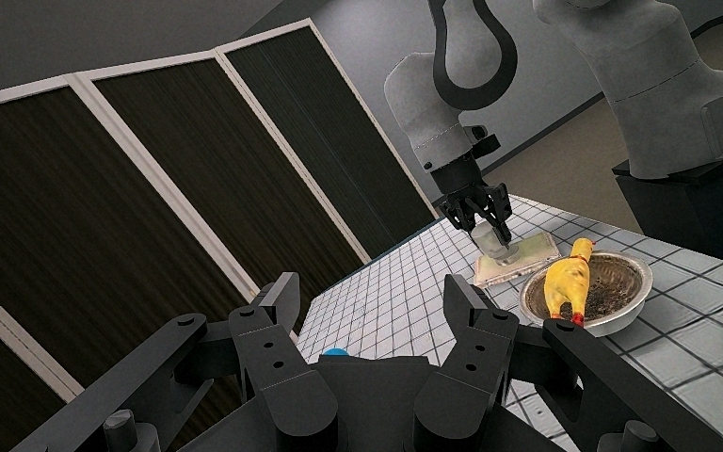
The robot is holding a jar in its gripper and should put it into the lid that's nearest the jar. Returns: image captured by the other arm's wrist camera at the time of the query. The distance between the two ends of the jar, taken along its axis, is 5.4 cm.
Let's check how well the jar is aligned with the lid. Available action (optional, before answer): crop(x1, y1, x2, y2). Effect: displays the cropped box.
crop(430, 190, 530, 290)
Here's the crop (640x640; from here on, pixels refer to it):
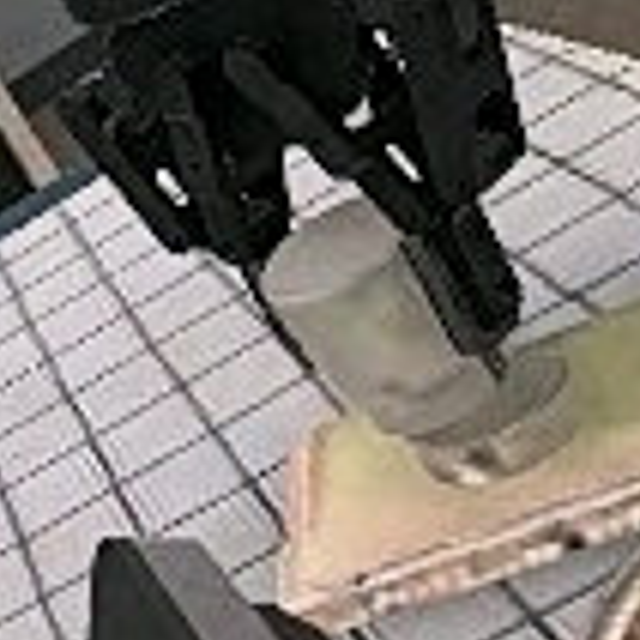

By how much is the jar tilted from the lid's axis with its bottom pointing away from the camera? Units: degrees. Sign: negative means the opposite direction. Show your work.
If it were straight, the jar would be seen about 64° from end-on
It's seen about 61° from end-on
Its top leans 64 - 61 = 3° nearer to the camera, so its bottom points further from the camera
Final answer: 3

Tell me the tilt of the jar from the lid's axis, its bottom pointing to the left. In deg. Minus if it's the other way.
-3
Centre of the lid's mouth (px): (483, 398)
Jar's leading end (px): (438, 385)
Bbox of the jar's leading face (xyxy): [369, 336, 509, 436]
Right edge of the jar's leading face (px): (506, 347)
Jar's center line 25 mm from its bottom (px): (390, 319)
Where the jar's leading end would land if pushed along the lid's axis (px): (447, 401)
